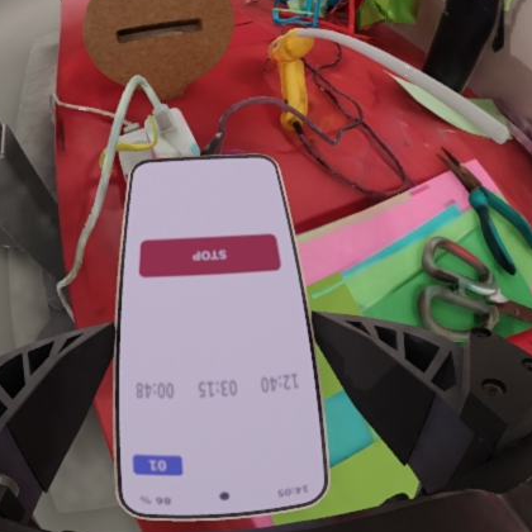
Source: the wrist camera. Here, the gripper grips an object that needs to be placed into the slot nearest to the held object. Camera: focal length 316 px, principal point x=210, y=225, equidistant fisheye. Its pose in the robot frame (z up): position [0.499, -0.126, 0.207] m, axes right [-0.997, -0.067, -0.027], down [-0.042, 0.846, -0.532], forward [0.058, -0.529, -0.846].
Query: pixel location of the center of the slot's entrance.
x=159, y=29
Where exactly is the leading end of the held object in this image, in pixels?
x=203, y=160
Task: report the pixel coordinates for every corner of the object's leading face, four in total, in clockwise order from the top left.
x=140, y=158, x=266, y=152, x=264, y=164, x=142, y=169
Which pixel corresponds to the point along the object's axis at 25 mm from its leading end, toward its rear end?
x=205, y=196
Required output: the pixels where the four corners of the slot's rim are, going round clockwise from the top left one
x=115, y=30, x=202, y=17, x=202, y=31, x=117, y=44
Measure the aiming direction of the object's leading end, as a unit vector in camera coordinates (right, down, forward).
[-0.06, -0.85, 0.53]
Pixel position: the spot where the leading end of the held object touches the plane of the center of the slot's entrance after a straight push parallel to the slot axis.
x=170, y=32
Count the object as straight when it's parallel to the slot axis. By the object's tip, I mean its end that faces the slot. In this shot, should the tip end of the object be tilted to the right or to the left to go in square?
It should be tilted to the left.
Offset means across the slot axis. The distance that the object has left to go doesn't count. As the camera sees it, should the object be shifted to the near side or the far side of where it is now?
the near side
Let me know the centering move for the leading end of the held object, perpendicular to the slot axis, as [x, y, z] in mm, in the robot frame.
[10.3, 2.7, 4.4]
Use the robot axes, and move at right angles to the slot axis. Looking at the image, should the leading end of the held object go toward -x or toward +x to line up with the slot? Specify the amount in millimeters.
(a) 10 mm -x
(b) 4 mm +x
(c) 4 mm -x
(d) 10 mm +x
d
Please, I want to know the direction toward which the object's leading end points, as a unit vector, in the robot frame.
[0.12, -0.99, 0.01]
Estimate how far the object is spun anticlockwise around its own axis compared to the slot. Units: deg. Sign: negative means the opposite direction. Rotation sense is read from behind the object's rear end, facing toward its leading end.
-1.0
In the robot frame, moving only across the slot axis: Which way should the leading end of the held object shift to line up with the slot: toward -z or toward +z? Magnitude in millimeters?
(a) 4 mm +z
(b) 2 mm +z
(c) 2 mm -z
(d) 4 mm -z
a
